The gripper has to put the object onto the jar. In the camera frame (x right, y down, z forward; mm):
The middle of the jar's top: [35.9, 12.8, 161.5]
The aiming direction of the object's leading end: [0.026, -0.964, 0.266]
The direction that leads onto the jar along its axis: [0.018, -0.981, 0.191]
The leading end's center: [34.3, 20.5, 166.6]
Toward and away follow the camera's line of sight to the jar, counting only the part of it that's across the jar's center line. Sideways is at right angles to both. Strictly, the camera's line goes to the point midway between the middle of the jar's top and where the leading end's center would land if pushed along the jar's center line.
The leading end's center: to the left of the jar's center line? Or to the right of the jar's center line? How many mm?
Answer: Left, 2.8 mm
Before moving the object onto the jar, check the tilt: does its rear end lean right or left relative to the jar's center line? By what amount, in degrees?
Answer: 0 deg
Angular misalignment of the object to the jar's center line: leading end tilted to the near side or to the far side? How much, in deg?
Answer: Far side, 4 deg
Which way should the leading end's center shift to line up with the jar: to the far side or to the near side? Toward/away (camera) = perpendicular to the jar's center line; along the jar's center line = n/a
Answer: Near side
